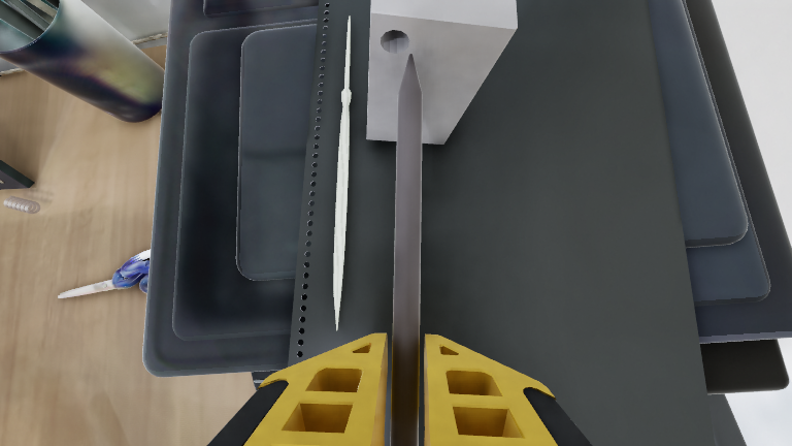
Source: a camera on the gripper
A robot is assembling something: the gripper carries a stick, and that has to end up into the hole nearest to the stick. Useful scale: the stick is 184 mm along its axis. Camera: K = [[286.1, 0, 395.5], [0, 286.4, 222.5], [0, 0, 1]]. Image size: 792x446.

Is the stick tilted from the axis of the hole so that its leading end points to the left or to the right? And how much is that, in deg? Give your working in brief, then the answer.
Leading end at [410, 53]
50 mm back along its center line: [408, 199]
If it were straight, that would be at [410, 196]
The difference has a component of 1.3 px to the left
At about 3.17 px/mm, that's 1.3 / 3.17 = 0.4 mm
Its tail end leans asin(0.4 / 50) = 0° that way
=> 0 deg
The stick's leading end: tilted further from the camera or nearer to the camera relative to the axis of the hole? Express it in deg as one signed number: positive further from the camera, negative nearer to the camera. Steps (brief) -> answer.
Leading end at [410, 53]
50 mm back along its center line: [408, 199]
If it were straight, that would be at [410, 196]
The difference has a component of 3.2 px further from the camera
At about 0.83 px/mm, that's 3.2 / 0.83 = 3.9 mm
Its tail end leans asin(3.9 / 50) = 4° that way, so its leading end points nearer to the camera
=> -4
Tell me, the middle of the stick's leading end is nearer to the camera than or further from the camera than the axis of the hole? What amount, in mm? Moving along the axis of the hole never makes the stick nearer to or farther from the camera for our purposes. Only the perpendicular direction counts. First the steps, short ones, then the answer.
Leading end at [410, 53], hole at [395, 42]
Gap along the axis ≈ 2.1 mm
Pushed straight in, it lands at [410, 48]
Its miss has a component of 6.1 px further from the camera
Scale that way ≈ 2.34 px/mm
Offset = 6.1 / 2.34 = 2.6 mm
=> 2.6 mm further
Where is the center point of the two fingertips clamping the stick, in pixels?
[406, 343]
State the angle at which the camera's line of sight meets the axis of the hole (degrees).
48
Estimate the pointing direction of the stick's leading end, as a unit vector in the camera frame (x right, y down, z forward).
[0.02, -0.99, 0.10]
